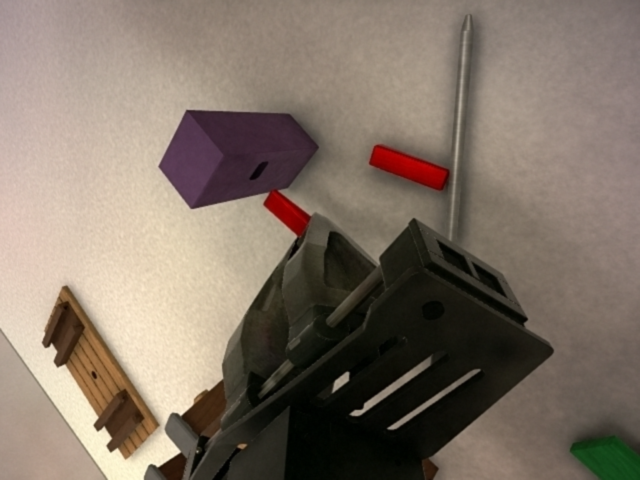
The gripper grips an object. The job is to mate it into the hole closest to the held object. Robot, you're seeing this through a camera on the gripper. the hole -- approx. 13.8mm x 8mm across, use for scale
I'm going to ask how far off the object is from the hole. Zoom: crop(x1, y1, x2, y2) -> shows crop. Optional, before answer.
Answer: crop(200, 140, 320, 260)
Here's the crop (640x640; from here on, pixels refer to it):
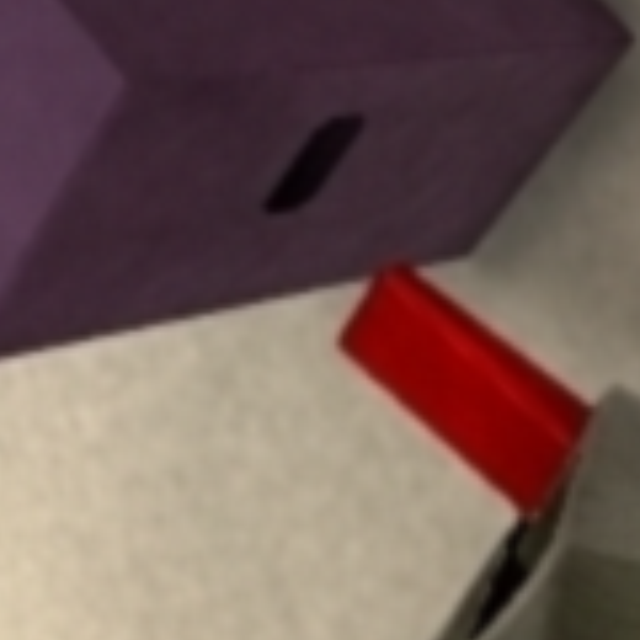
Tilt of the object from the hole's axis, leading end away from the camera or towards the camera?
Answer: towards
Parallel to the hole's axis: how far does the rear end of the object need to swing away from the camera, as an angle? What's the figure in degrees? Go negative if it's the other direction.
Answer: -9
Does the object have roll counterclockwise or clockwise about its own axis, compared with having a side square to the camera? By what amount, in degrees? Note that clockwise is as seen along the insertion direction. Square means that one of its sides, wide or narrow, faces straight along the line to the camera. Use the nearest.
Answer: 33° counterclockwise
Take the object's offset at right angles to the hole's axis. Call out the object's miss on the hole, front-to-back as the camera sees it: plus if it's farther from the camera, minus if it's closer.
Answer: +5.5 mm
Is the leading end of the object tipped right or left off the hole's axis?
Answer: left
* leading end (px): [362, 300]
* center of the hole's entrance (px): [314, 164]
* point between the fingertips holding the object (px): [592, 499]
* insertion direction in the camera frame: [-0.63, -0.75, 0.19]
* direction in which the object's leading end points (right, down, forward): [-0.77, -0.64, 0.03]
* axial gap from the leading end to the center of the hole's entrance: 12.2 mm
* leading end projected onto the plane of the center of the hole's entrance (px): [290, 212]
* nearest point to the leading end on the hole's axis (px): [388, 253]
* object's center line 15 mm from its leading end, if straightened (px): [453, 410]
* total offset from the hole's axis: 7.4 mm
